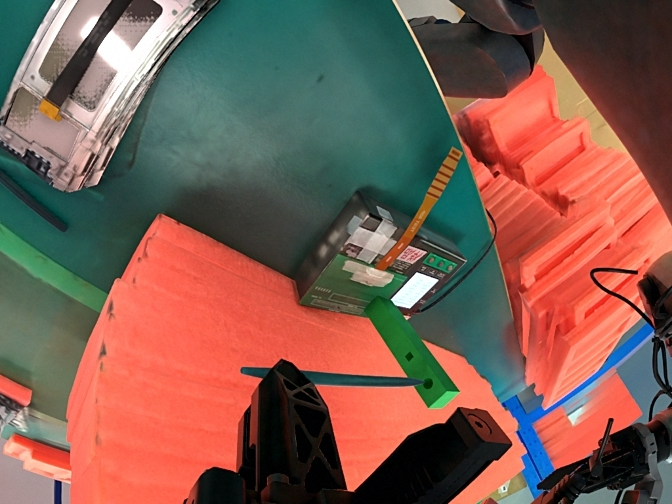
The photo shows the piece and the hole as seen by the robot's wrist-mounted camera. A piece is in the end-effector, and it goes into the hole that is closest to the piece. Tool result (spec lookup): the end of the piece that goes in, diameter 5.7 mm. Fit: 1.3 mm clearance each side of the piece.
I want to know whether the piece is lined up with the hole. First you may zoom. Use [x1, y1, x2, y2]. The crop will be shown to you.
[360, 340, 460, 440]
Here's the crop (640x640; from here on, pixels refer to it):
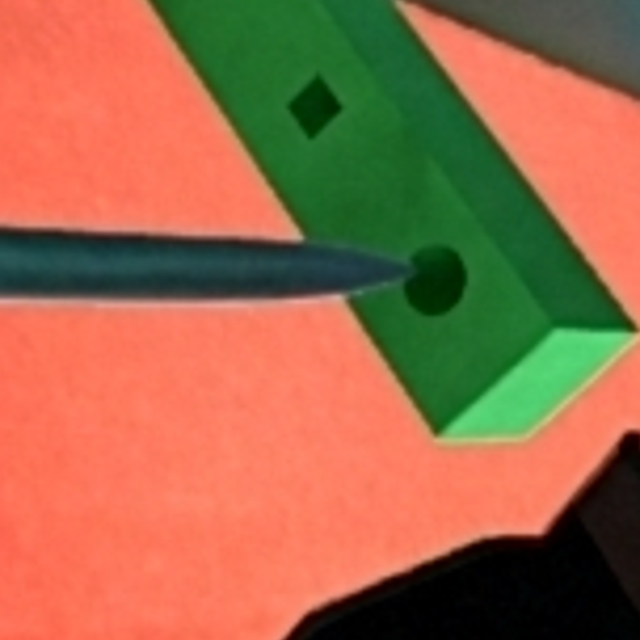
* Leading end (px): (409, 270)
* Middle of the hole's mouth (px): (434, 279)
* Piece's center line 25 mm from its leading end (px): (272, 270)
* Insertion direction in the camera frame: [0.73, 0.35, 0.59]
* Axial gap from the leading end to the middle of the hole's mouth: 5.0 mm
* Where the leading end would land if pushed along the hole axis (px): (432, 272)
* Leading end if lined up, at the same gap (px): (410, 277)

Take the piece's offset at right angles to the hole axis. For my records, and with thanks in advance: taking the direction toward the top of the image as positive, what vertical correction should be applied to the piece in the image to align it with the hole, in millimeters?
-0.8 mm

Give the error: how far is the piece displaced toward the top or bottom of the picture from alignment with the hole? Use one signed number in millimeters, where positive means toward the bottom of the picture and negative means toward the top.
-0.8 mm

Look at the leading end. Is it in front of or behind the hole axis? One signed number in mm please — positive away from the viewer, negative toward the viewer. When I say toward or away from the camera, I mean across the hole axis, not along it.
+0.3

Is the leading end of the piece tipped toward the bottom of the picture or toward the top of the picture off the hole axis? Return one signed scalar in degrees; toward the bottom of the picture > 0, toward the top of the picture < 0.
-3

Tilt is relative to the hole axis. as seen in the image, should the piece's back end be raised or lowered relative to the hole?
it should be raised.
